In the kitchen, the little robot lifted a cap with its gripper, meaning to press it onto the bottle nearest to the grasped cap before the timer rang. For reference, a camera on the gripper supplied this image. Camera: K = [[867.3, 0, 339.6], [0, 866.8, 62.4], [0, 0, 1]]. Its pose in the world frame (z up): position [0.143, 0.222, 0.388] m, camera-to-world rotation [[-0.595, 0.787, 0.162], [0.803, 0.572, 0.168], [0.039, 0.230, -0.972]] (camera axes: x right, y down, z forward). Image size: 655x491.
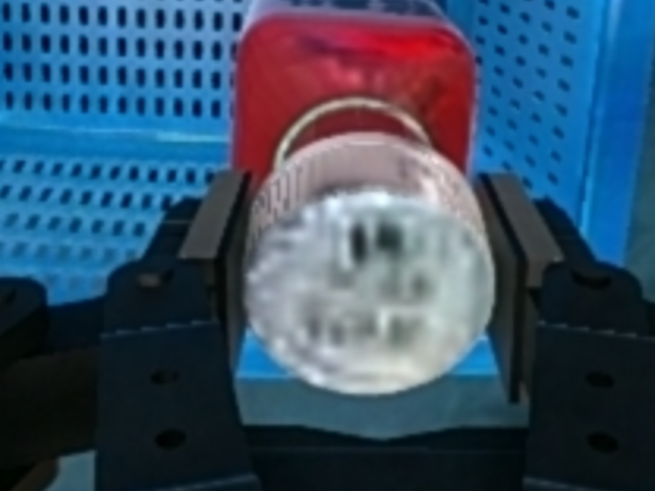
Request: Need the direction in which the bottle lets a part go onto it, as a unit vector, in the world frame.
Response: [0.00, 0.00, -1.00]

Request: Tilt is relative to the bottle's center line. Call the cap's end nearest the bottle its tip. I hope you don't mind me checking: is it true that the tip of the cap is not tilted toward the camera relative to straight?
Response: No

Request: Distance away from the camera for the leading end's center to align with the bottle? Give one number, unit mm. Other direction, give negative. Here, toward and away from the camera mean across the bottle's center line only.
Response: 3.5

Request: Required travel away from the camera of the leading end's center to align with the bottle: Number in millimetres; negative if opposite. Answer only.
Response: 3.5

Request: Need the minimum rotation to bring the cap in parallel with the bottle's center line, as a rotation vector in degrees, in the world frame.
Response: [4, -9, 0]

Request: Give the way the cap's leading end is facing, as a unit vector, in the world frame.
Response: [-0.15, -0.06, -0.99]

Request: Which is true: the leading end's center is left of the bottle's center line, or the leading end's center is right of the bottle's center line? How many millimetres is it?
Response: 0.0 mm

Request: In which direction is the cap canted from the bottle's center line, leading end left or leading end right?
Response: Right

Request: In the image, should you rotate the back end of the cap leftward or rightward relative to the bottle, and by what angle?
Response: Rightward, 4°
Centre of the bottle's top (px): [361, 213]
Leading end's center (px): [365, 237]
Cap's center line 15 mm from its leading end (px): [367, 292]
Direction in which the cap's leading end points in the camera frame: [0.00, -0.38, 0.93]
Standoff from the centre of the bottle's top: 18.4 mm
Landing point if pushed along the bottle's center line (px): [358, 196]
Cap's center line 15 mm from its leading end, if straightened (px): [371, 279]
